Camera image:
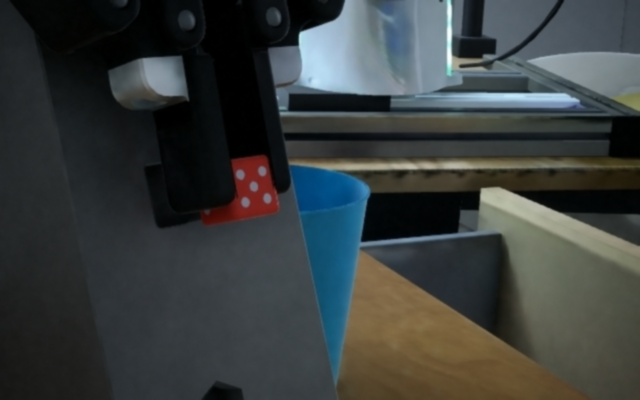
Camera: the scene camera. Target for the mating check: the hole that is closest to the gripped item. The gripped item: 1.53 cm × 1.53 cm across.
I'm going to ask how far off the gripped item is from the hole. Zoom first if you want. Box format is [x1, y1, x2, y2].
[120, 100, 310, 290]
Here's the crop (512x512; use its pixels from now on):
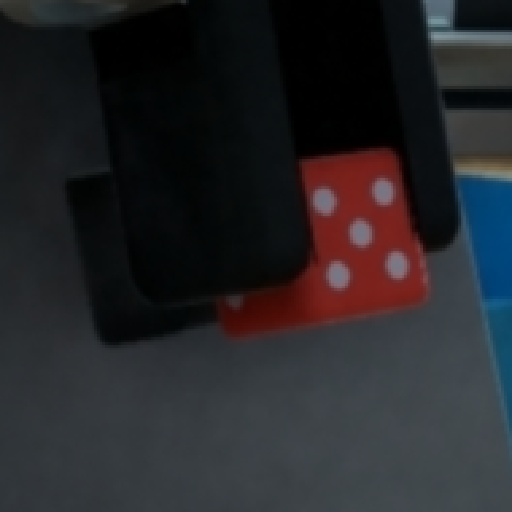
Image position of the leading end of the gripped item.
(267, 253)
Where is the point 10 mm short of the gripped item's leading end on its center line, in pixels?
(327, 240)
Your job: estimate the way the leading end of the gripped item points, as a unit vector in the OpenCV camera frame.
[-0.64, 0.12, 0.76]
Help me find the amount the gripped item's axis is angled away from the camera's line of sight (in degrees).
36
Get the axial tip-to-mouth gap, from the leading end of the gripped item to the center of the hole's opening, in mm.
18.8
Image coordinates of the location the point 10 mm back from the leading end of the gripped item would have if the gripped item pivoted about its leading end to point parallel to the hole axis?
(329, 238)
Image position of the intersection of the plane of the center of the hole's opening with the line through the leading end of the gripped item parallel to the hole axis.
(157, 279)
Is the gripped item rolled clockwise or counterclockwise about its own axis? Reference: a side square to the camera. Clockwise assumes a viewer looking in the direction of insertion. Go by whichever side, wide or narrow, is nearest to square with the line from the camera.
clockwise
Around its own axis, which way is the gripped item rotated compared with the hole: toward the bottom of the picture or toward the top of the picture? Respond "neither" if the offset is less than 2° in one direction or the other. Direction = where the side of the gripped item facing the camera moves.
neither
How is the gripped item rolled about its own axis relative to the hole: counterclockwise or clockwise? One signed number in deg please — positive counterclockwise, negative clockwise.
-1
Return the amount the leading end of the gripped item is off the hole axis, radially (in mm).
3.2
